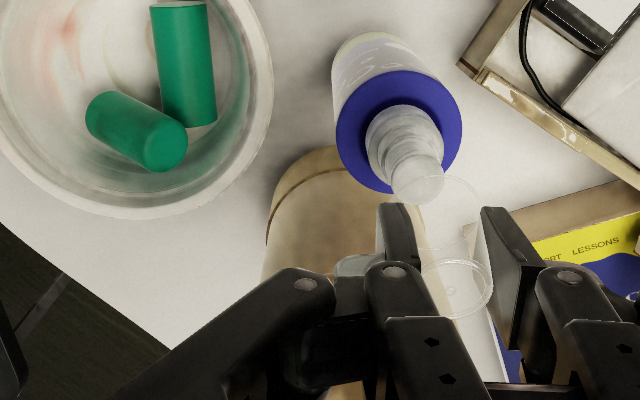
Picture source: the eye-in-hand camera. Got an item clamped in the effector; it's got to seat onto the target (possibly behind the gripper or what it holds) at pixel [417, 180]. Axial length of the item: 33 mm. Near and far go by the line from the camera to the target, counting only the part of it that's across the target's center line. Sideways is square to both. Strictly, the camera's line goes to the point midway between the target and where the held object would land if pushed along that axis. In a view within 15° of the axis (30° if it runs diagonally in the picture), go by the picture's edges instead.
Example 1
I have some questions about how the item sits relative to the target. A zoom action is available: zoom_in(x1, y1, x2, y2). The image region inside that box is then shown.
zoom_in(330, 120, 530, 320)
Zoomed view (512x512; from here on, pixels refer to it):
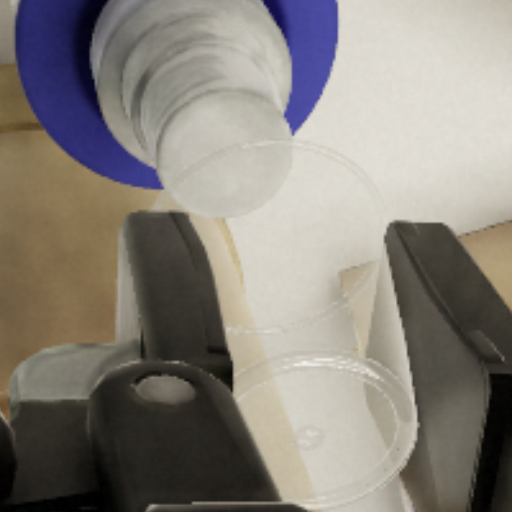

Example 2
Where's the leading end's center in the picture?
[264, 238]

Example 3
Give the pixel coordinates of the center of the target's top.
[224, 155]

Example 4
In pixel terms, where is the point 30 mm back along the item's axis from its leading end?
[304, 417]

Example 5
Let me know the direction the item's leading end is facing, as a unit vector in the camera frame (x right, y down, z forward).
[0.02, -0.57, 0.82]

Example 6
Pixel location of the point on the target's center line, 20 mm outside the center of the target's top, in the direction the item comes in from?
[249, 217]

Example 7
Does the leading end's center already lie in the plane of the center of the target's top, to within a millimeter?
no

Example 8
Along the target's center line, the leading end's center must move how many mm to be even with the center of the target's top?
20 mm

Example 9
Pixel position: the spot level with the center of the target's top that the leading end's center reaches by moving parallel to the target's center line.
[238, 173]

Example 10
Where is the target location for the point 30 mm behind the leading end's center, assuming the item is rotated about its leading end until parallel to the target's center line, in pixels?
[316, 362]

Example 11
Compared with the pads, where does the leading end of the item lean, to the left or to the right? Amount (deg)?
0°

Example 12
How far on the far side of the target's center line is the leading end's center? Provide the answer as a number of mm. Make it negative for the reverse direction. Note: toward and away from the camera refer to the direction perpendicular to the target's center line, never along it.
3

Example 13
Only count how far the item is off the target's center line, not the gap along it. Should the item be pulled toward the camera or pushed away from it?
pulled

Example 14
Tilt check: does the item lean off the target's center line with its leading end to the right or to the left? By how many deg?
right, 6°

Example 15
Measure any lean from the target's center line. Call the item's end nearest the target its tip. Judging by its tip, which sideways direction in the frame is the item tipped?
Right

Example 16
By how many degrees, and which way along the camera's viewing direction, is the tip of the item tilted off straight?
11° toward the camera
